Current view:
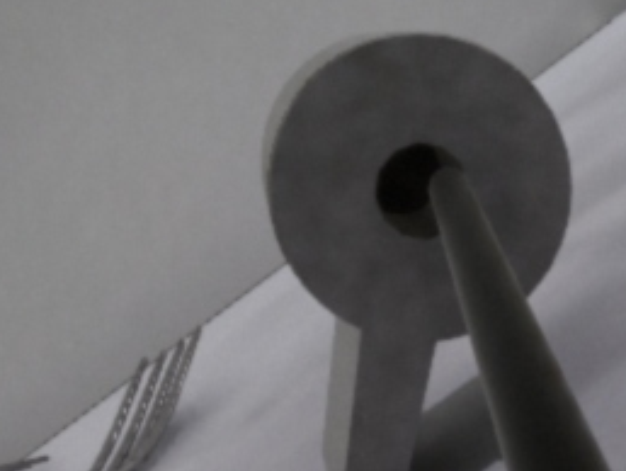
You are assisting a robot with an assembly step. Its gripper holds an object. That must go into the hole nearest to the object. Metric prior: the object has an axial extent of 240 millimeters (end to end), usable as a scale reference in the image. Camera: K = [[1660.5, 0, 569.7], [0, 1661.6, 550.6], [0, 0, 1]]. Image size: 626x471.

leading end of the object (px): x=448, y=186
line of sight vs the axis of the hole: 7.9°
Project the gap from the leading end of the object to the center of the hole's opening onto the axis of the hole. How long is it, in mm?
Can't tell exactly when looking along the axis: about 0 to 16 mm. A look from the side would settle it.
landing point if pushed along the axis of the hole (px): x=437, y=179
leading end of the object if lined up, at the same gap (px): x=432, y=199
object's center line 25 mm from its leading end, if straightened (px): x=480, y=208
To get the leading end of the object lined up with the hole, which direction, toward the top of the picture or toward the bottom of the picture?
down
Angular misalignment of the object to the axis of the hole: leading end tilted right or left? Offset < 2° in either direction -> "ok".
right
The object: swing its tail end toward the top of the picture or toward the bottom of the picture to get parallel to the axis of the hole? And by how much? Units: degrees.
up, 6.7°
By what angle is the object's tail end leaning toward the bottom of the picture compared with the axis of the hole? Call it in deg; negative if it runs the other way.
6.7
